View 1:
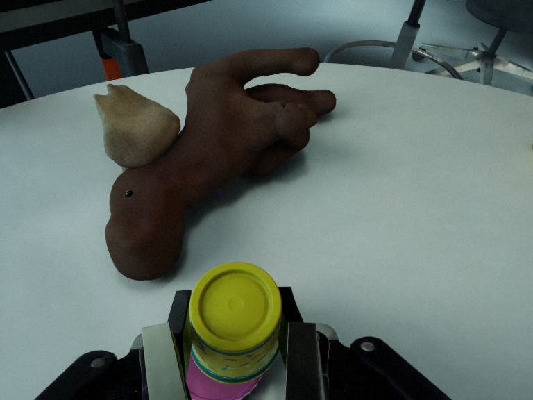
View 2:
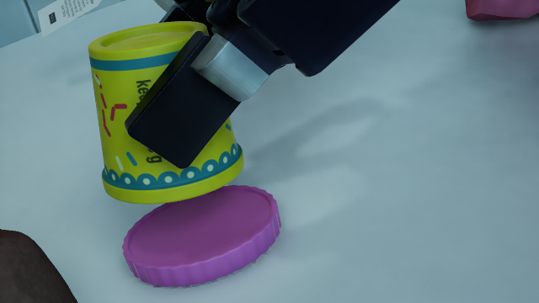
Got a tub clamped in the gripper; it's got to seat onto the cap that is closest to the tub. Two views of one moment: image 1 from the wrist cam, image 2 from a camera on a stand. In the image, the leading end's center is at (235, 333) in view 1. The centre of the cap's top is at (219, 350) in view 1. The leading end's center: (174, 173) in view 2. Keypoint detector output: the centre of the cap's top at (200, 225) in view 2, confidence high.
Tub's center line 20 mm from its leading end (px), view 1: (236, 322)
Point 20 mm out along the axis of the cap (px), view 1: (218, 335)
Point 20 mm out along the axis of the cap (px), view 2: (182, 171)
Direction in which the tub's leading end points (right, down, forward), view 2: [0.14, 0.92, 0.35]
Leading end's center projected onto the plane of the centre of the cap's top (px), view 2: (189, 217)
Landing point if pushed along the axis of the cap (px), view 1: (235, 345)
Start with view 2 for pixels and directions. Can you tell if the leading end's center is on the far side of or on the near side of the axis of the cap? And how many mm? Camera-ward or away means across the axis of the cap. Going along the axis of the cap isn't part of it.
8.6 mm to the far side
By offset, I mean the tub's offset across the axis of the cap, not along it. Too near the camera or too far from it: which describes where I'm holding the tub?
Too far from it.
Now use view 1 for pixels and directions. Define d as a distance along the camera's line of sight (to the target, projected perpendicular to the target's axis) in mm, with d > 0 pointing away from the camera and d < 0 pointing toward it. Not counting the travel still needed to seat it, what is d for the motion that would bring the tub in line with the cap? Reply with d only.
-1.8
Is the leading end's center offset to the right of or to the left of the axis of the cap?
Right
